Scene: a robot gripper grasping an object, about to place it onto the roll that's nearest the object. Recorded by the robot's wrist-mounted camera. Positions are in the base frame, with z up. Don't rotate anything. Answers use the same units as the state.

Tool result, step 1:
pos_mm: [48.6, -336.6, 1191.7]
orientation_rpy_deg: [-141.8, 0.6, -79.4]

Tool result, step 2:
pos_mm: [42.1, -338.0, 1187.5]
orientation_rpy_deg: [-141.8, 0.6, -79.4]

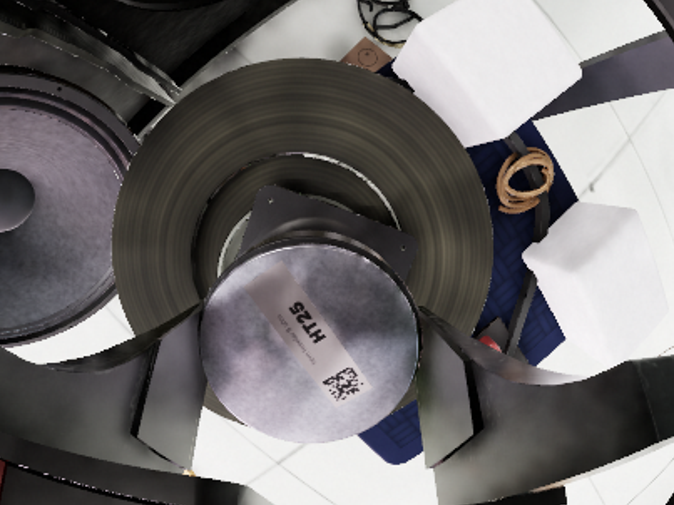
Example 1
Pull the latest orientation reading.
[-141.8, 0.6, -79.4]

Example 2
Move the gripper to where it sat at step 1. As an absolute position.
[48.6, -336.6, 1191.7]
